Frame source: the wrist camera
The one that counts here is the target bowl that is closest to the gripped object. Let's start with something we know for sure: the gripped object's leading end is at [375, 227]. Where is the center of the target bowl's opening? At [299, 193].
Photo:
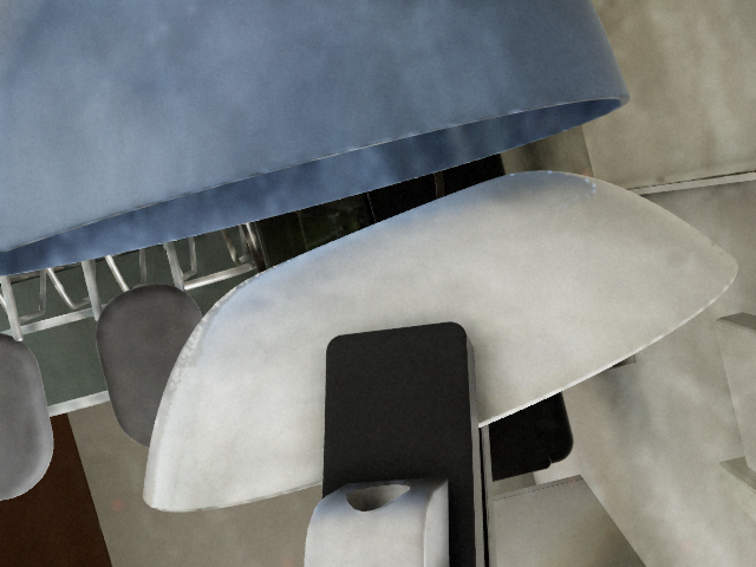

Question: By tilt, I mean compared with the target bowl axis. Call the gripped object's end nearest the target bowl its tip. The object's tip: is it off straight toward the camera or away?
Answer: Away, by 2.1°.

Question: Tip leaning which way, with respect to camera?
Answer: Away from the camera.

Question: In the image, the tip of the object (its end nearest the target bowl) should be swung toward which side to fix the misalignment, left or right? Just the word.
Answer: right

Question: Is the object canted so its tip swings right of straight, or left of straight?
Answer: Left

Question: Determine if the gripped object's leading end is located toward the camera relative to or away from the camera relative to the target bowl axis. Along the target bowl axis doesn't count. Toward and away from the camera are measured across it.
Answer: Toward
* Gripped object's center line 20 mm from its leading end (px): [408, 308]
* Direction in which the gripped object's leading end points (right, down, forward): [-0.37, -0.93, -0.04]
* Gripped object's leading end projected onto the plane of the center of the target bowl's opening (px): [360, 170]
